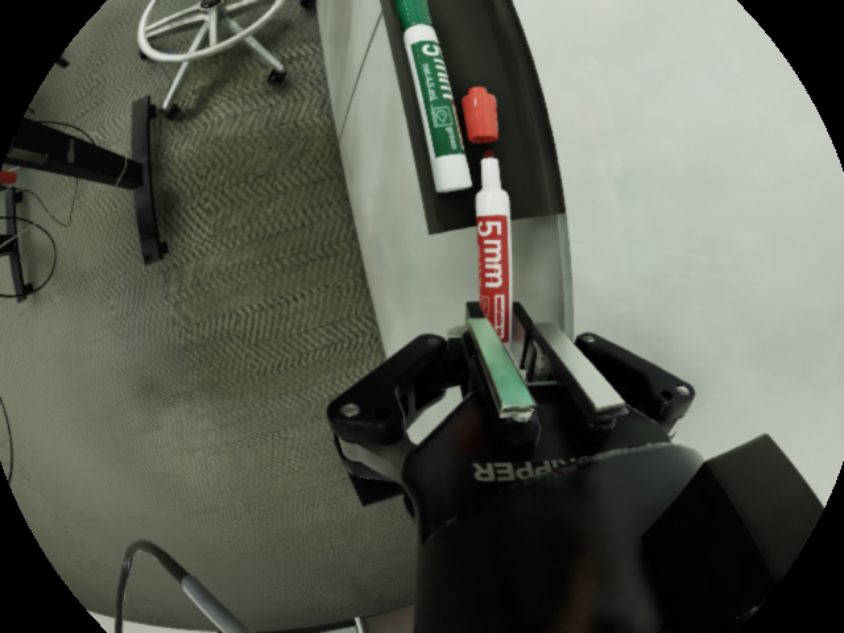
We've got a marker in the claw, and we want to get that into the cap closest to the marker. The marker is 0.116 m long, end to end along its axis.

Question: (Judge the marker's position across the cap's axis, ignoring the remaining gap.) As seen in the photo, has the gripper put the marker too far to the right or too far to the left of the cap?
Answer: It has put it too far to the right.
